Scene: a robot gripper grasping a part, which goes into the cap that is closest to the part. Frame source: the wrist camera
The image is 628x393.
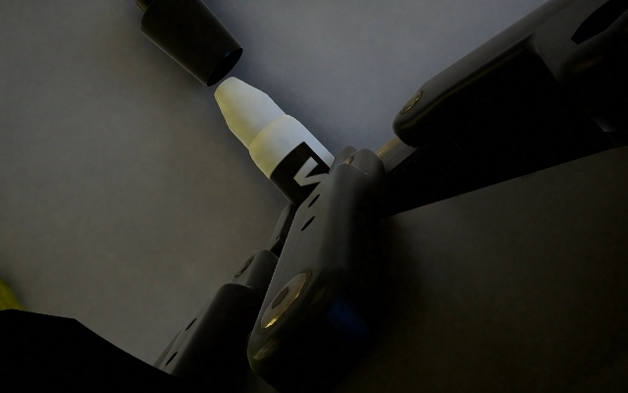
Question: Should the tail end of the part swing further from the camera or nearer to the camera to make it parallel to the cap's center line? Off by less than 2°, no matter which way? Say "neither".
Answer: Further

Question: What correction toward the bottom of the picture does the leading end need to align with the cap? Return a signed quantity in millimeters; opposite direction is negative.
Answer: -4.0
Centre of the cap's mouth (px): [224, 66]
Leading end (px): [225, 87]
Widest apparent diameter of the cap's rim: 51 px
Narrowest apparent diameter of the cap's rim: 13 px
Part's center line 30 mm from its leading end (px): [295, 162]
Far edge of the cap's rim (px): [228, 71]
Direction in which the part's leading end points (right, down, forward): [-0.68, -0.73, 0.12]
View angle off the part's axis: 68°
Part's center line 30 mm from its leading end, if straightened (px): [300, 161]
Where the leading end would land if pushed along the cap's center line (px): [213, 75]
